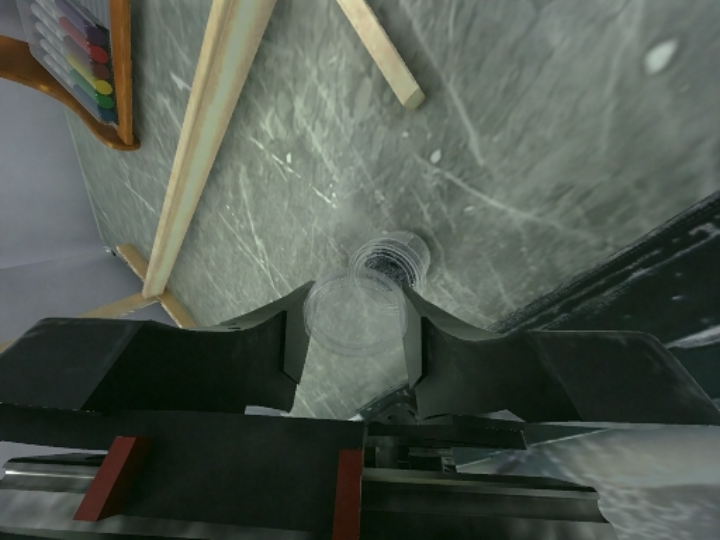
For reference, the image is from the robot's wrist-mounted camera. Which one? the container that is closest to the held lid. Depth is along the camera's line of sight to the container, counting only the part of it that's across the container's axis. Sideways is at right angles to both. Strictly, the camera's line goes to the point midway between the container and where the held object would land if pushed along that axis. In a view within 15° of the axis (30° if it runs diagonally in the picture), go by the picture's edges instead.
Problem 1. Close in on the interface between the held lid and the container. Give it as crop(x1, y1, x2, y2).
crop(270, 210, 470, 410)
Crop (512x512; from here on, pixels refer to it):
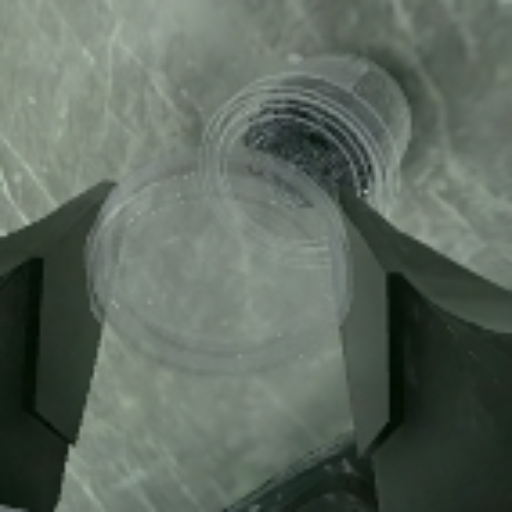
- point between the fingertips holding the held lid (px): (224, 179)
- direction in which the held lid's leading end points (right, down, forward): [0.05, -0.47, 0.88]
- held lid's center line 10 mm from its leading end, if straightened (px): (199, 278)
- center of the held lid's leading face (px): (220, 254)
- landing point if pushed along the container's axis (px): (280, 181)
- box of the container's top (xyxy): [213, 104, 371, 254]
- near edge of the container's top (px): (335, 124)
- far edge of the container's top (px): (246, 232)
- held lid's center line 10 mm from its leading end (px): (217, 283)
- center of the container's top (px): (287, 183)
